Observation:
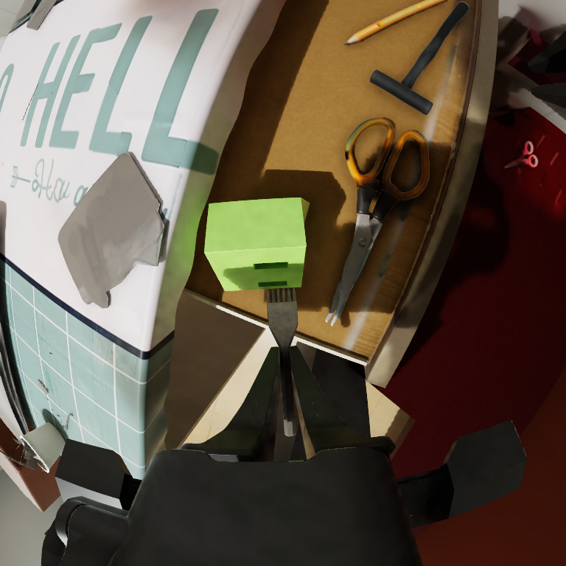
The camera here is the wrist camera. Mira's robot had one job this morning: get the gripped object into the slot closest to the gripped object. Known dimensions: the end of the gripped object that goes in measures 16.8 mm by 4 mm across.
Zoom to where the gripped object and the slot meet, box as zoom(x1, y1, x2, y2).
zoom(200, 240, 390, 430)
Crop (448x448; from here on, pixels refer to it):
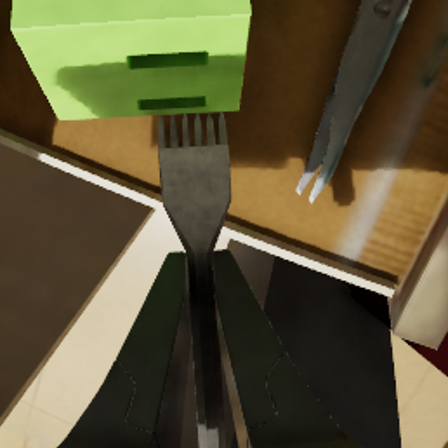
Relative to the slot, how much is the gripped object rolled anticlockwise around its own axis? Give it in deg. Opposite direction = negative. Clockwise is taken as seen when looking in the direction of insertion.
-3
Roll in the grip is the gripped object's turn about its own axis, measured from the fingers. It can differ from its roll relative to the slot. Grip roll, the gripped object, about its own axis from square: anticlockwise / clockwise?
clockwise
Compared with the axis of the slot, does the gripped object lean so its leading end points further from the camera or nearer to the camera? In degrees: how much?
18° nearer
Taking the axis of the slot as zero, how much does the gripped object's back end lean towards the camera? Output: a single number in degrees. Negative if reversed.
-18
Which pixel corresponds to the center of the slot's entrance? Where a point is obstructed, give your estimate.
(167, 60)
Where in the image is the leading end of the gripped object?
(191, 113)
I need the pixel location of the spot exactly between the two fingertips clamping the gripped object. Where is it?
(197, 263)
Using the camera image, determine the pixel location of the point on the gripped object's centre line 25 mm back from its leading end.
(197, 218)
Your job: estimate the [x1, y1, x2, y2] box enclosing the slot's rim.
[124, 50, 209, 69]
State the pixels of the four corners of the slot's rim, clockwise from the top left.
(124, 55), (209, 50), (208, 64), (128, 69)
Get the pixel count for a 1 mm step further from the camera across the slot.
1.8
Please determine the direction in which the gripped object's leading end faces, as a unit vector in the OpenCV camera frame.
[-0.06, -0.99, 0.08]
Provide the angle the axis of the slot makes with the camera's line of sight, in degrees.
63
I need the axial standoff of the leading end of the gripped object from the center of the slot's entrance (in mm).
15
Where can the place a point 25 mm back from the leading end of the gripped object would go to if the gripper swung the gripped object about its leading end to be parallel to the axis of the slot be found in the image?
(196, 215)
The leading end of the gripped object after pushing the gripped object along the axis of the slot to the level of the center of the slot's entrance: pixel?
(187, 58)
